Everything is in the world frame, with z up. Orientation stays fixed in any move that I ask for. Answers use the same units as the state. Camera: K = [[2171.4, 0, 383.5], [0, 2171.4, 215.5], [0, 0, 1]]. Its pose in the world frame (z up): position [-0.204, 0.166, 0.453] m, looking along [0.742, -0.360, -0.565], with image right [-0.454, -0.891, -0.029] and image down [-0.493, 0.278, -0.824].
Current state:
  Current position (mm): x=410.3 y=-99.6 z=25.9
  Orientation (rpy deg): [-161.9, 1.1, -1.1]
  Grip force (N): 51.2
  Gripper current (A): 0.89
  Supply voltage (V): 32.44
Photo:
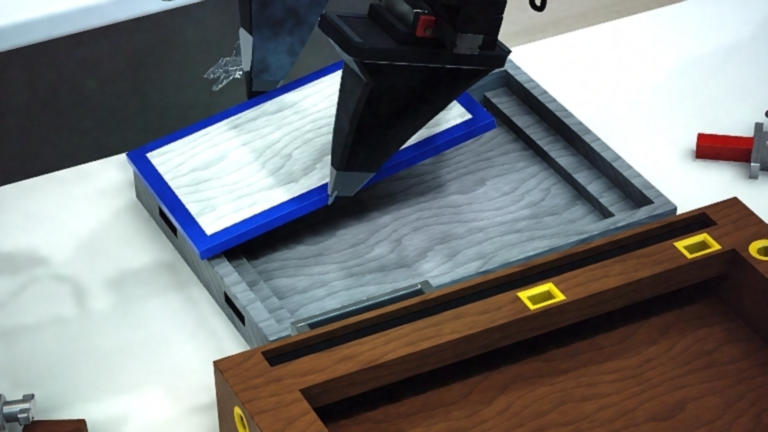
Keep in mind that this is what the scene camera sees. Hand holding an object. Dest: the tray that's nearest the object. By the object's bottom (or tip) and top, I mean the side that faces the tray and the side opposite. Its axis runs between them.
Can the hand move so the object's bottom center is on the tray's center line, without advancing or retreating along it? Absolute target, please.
x=383.9 y=-123.5 z=25.9
